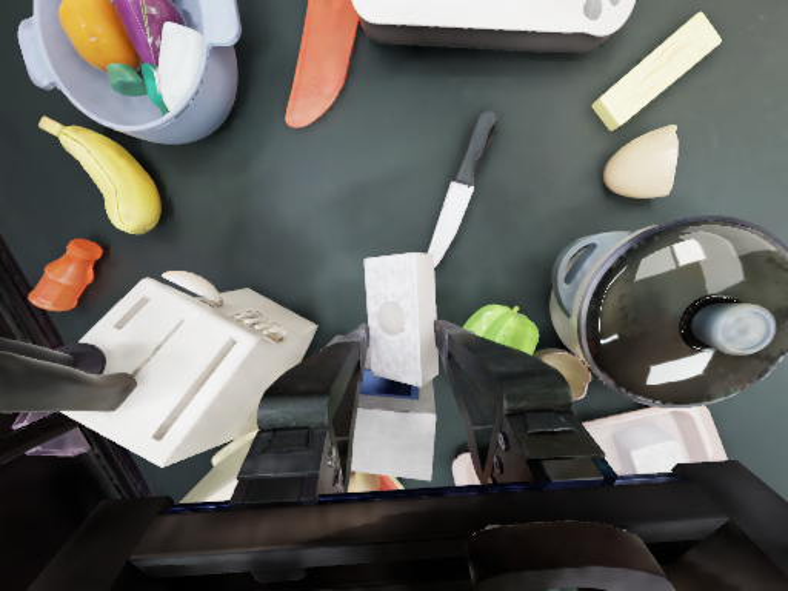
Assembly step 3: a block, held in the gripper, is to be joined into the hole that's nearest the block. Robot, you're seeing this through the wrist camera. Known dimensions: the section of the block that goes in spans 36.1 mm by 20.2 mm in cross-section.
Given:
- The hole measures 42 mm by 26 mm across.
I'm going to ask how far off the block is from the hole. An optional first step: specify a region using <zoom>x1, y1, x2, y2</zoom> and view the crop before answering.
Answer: <zoom>290, 220, 540, 470</zoom>
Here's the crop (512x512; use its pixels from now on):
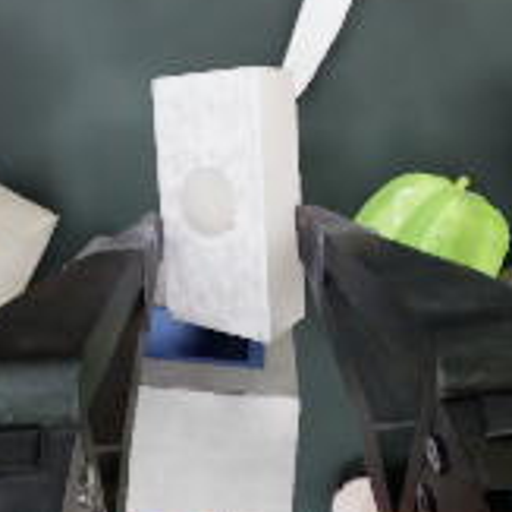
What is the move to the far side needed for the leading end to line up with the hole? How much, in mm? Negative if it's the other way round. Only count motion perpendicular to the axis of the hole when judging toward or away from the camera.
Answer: 1.9
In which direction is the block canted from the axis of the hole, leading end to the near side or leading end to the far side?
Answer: near side
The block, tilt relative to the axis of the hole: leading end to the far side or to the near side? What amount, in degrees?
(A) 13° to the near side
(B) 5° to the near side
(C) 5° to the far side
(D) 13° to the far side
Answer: B
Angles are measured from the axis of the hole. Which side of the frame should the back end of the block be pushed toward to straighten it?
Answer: Right
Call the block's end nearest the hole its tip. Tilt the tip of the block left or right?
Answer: Left
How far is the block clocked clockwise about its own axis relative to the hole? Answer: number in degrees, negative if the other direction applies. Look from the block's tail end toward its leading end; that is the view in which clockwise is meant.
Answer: 31
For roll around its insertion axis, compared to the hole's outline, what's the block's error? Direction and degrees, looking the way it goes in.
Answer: Clockwise 31°
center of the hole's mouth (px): (180, 331)
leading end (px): (235, 317)
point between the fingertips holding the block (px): (226, 218)
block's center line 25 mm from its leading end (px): (230, 234)
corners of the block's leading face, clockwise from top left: (167, 317), (207, 296), (305, 317), (270, 344)
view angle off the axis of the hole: 61°
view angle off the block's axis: 68°
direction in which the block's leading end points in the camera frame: [0.06, 1.00, 0.08]
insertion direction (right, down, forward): [-0.04, 0.99, 0.16]
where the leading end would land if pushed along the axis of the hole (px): (234, 336)
